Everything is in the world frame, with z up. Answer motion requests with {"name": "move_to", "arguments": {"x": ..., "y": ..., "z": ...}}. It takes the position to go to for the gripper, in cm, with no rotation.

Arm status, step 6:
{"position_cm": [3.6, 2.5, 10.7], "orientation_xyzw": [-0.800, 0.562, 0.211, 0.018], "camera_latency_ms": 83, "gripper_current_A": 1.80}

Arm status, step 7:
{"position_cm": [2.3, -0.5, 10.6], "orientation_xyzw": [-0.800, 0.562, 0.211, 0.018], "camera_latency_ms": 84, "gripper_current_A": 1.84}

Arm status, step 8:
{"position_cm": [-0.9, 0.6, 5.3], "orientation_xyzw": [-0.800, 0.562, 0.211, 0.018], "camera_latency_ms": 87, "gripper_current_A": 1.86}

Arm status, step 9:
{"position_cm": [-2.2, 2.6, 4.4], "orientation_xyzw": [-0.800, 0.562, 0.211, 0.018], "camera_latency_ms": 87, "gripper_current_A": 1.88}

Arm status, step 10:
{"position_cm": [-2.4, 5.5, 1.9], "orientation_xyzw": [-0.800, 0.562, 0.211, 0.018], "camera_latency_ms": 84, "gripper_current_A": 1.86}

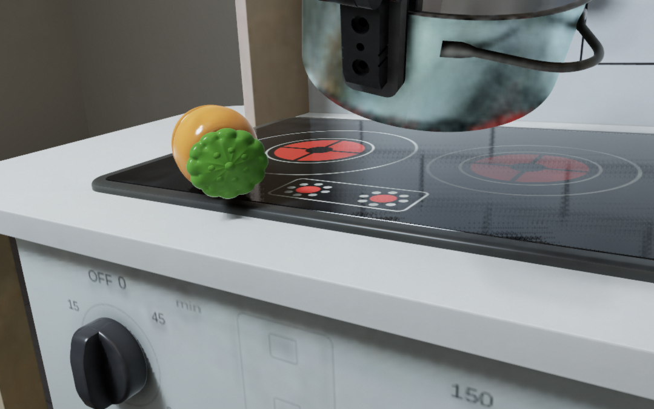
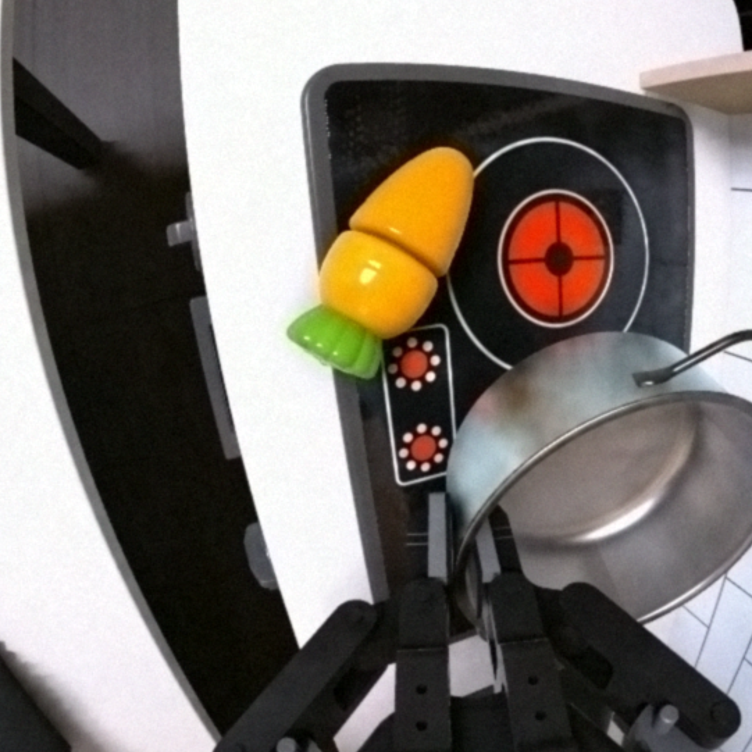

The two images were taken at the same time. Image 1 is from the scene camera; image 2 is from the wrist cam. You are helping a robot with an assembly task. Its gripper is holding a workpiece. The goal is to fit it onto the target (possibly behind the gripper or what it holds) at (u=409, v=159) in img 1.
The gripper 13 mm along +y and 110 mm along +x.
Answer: {"name": "move_to", "arguments": {"x": 8.6, "y": 6.8, "z": 1.9}}
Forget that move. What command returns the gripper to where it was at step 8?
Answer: {"name": "move_to", "arguments": {"x": -0.9, "y": 0.6, "z": 5.3}}
